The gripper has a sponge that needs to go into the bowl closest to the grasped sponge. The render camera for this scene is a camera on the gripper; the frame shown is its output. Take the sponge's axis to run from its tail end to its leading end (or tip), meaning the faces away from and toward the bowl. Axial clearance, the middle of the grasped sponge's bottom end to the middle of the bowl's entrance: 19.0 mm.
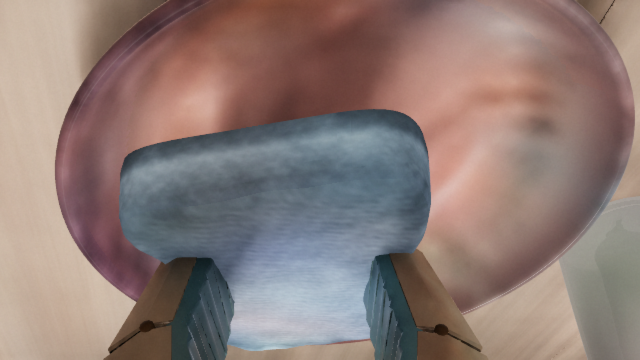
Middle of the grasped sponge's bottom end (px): (295, 238)
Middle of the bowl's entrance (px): (349, 221)
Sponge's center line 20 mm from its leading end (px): (297, 297)
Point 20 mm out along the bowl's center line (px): (356, 265)
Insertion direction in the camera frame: [-0.09, -0.73, 0.68]
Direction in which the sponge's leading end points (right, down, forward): [-0.06, -0.85, 0.53]
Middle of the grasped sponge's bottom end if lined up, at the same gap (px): (356, 263)
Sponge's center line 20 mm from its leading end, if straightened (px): (298, 291)
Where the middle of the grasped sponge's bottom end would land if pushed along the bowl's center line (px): (292, 195)
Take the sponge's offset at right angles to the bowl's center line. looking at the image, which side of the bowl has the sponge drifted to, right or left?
left
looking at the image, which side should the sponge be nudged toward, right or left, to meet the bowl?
right
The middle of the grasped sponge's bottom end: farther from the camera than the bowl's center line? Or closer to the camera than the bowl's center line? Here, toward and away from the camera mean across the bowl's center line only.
Closer
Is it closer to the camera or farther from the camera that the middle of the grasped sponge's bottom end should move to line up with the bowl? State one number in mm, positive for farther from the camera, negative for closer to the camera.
+18.6
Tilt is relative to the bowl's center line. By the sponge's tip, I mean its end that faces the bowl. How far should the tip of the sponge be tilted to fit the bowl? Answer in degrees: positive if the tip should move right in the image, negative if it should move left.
-2°
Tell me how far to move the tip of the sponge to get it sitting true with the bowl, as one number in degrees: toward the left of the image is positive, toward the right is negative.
2°
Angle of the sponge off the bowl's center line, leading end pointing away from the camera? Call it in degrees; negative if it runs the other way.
-11
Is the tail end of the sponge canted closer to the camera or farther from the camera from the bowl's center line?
Farther
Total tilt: 11°
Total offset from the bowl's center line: 27.1 mm
